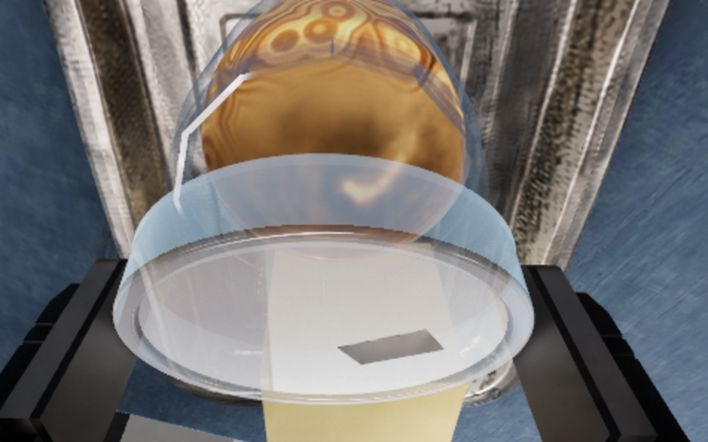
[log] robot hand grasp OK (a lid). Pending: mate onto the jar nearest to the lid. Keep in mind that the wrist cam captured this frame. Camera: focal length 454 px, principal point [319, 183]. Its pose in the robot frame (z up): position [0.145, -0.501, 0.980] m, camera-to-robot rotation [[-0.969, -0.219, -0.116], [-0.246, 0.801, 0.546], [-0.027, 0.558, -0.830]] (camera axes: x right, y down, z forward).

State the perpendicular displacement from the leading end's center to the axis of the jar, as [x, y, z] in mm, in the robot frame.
[1.9, -8.9, 0.0]

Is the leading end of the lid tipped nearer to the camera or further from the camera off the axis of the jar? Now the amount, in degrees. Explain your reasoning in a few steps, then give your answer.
Leading end at [323, 282]
10 mm back along its center line: [322, 324]
If it were straight, that would be at [322, 318]
The difference has a component of 8.0 px further from the camera
At about 3.11 px/mm, that's 8.0 / 3.11 = 2.6 mm
Its back end leans asin(2.6 / 10) = 15° that way, so its leading end points nearer to the camera
Answer: 15° nearer

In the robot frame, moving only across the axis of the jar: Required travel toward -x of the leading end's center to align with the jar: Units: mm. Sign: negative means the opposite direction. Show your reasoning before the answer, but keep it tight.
Move to the right ≈ 0.3 mm, along [-0.97, -0.23, 0.00]
Move further from the camera ≈ -9.1 mm, along [-0.23, 0.97, 0.00]
x: 0.3 × -0.97 + -9.1 × -0.23 = 1.8 mm
Answer: -1.8

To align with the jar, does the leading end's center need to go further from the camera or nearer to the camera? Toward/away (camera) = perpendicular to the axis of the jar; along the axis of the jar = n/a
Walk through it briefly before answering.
Leading end at [323, 282], jar at [326, 205]
Gap along the axis ≈ 17.2 mm
Pushed straight on, it lands at [324, 233]
Its miss has a component of 28.2 px further from the camera
Scale that way ≈ 3.09 px/mm
Offset = 28.2 / 3.09 = 9.1 mm
Answer: nearer

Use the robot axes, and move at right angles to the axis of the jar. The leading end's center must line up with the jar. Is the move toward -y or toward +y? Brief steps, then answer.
Move to the right ≈ 0.3 mm, along [-0.97, -0.23, 0.00]
Move further from the camera ≈ -9.1 mm, along [-0.23, 0.97, 0.00]
y: 0.3 × -0.23 + -9.1 × 0.97 = -8.9 mm
Answer: -y

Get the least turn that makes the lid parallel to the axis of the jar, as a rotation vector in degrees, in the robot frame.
[14, 4, 0]
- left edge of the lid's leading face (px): [140, 279]
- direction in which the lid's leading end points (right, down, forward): [0.01, -0.75, 0.66]
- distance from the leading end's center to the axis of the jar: 9.1 mm
